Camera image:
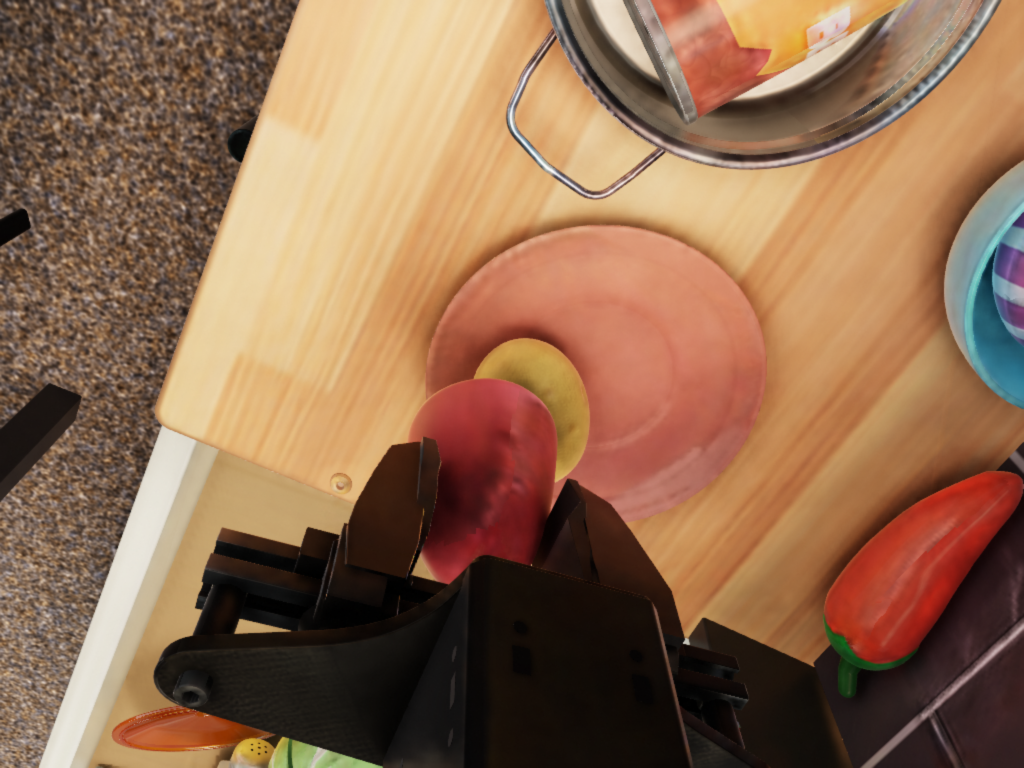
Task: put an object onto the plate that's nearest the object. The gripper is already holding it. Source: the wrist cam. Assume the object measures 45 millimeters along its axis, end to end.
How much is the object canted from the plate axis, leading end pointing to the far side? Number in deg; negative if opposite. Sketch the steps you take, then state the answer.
If it were straight, the object would be seen about 32° from end-on
It's seen about 41° from end-on
Its rear end leans 41 - 32 = 9° to the far side, so its leading end points to the near side
So: -9
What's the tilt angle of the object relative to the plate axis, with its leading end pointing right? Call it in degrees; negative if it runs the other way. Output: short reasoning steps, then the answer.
Leading end at [485, 440]
30 mm back along its center line: [479, 528]
If it were straight, that would be at [478, 512]
The difference has a component of 0.5 px left
At about 4.46 px/mm, that's 0.5 / 4.46 = 0.1 mm
Its rear end leans asin(0.1 / 30) = 0° that way
So: 0
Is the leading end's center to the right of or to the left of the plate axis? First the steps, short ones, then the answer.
Leading end at [485, 440], plate at [594, 385]
Gap along the axis ≈ 33.8 mm
Pushed straight on, it lands at [490, 377]
Its miss has a component of 103.0 px left
Scale that way ≈ 3.46 px/mm
Offset = 103.0 / 3.46 = 29.8 mm
So: Left
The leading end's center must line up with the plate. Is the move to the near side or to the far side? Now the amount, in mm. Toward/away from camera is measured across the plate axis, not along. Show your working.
Leading end at [485, 440], plate at [594, 385]
Gap along the axis ≈ 33.8 mm
Pushed straight on, it lands at [490, 377]
Its miss has a component of 10.6 px to the near side
Scale that way ≈ 3.04 px/mm
Offset = 10.6 / 3.04 = 3.5 mm
So: Far side, 3.5 mm
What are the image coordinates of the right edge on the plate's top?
[743, 381]
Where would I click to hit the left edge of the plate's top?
[446, 389]
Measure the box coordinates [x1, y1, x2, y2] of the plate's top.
[450, 245, 743, 504]
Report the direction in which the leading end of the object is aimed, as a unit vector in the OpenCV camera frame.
[0.02, -0.61, 0.79]
